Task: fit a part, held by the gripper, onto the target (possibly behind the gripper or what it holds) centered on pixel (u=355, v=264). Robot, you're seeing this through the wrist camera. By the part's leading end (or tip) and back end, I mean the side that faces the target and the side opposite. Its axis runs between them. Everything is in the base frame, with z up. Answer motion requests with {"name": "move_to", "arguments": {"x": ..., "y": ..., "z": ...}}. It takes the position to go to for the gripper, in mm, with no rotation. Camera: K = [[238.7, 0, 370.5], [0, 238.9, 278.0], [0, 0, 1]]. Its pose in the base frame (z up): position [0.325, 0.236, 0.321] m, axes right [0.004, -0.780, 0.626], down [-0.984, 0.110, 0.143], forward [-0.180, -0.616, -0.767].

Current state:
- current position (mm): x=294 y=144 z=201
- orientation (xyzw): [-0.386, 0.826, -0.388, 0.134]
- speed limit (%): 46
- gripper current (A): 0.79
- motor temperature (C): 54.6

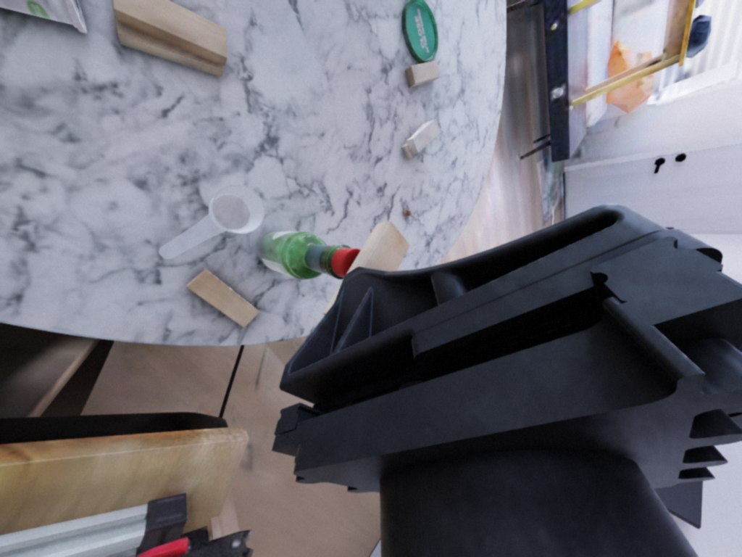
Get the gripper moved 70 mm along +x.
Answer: {"name": "move_to", "arguments": {"x": 364, "y": 144, "z": 201}}
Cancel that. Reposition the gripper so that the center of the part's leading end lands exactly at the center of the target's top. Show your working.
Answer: Now at x=294 y=144 z=201
Move by x=7 y=-2 z=-12
x: 294 + 7 = 301
y: 144 - 2 = 142
z: 201 - 12 = 189
Answer: {"name": "move_to", "arguments": {"x": 301, "y": 142, "z": 189}}
